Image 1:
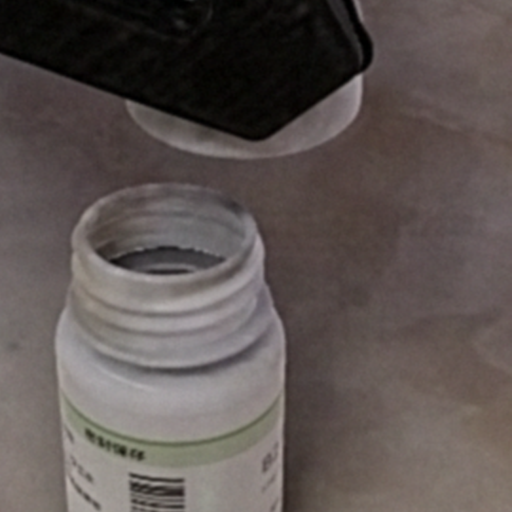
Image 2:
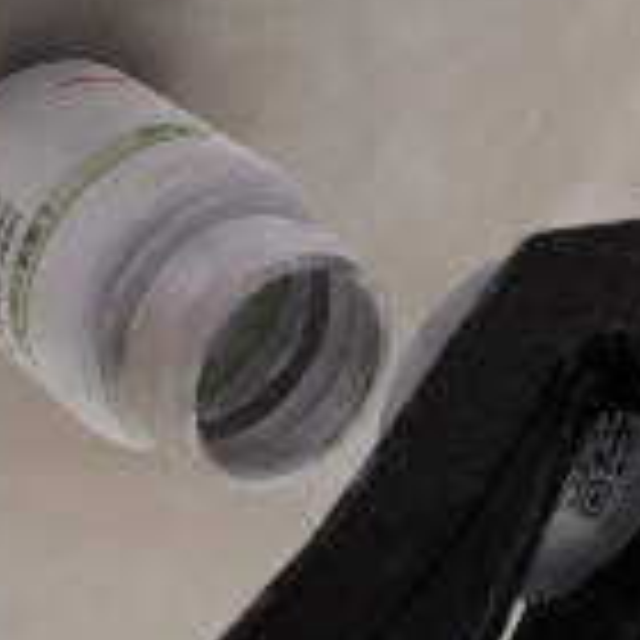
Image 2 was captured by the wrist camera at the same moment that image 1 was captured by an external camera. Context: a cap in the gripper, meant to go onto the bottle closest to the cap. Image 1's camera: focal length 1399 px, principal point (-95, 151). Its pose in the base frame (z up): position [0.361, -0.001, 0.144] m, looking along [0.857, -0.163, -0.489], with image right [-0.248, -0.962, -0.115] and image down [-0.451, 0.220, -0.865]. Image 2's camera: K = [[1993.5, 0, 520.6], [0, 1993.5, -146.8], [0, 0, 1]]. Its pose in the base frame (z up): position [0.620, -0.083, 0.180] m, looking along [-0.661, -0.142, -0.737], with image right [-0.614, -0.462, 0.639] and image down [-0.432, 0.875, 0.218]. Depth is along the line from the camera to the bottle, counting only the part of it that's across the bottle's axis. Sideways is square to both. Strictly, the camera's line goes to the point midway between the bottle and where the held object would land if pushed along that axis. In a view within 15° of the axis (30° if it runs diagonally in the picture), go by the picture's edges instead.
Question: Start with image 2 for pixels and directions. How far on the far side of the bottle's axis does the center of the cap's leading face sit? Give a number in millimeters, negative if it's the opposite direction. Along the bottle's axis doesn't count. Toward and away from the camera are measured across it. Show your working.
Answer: Image 2: leading end at (498, 391), bottle at (291, 374)
Image 1: leading end at (241, 95), bottle at (164, 228)
Let g be the gap along the axis, d the offset away from image 2's camera, and s the offset downward in image 2
s ≈ -8.6 mm
In image 2 it looks 14.7 mm out along the axis: 0.69 g + 0.72 d + 0.02 s = 14.7
In image 1 it looks 15.1 mm out along the axis: 0.84 g - 0.53 d - 0.13 s = 15.1
Solving: g = 18.5 mm, d = 2.9 mm
Answer: 2.9
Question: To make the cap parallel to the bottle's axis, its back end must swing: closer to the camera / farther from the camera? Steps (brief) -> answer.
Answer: If it were straight, the cap would be seen about 49° from end-on
It's seen about 52° from end-on
Its back end leans 52 - 49 = 3° farther from the camera, so its leading end points closer to the camera
Answer: Closer
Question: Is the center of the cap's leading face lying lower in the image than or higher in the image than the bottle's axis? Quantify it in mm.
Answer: Higher, 8.6 mm
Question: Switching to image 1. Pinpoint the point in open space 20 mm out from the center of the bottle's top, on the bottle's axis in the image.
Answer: (160, 84)
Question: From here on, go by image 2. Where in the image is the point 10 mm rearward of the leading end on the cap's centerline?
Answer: (581, 448)
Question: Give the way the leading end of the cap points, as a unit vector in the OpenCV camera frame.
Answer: [-0.67, -0.26, 0.70]
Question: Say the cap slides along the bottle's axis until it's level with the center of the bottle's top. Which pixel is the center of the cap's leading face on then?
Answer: (367, 305)
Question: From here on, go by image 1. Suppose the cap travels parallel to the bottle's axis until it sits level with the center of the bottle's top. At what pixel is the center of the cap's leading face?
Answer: (240, 231)
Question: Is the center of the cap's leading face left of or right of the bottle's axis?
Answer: Right
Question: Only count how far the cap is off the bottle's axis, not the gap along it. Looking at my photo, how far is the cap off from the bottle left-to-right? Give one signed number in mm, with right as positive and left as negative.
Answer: +9.1 mm
